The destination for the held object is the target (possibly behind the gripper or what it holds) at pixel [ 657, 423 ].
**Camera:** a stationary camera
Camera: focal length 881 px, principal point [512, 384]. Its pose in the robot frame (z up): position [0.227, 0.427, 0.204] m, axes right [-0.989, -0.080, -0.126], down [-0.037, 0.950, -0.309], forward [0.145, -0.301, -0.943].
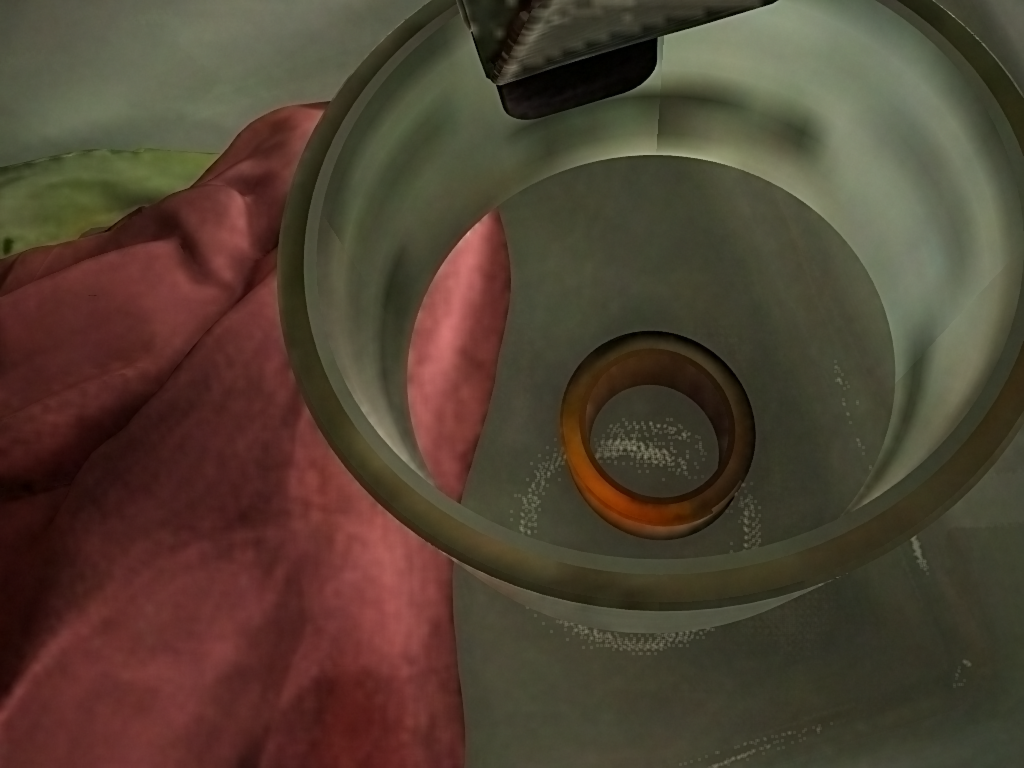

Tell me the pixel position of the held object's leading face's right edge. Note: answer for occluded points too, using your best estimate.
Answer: [928, 347]
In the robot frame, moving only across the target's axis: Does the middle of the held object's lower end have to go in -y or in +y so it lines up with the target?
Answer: -y
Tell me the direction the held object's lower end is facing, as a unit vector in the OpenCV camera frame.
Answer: [0.12, 0.32, 0.94]
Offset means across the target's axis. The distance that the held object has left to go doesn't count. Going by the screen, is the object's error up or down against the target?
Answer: The error is down on the screen.
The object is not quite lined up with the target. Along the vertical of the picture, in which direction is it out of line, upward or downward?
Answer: Downward
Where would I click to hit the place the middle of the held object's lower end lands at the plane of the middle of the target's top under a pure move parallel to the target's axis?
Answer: [639, 454]
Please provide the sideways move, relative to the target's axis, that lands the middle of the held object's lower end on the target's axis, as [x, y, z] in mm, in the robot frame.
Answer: [-4.0, -7.5, 0.0]
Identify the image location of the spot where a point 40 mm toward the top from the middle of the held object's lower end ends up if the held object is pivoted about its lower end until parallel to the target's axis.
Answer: [648, 243]
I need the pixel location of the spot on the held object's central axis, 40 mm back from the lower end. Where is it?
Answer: [651, 241]
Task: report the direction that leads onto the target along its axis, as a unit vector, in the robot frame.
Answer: [0.00, 0.00, -1.00]
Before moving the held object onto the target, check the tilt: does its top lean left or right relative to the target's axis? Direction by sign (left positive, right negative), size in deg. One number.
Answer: -1
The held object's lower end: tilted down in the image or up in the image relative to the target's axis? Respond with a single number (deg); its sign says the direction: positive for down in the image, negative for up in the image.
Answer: 0
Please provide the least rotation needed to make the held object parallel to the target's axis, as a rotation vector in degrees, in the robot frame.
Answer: [0, 1, 0]
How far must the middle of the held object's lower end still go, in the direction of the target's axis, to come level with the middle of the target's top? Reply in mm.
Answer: 65.5 mm
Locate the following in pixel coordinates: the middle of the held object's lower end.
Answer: [643, 358]
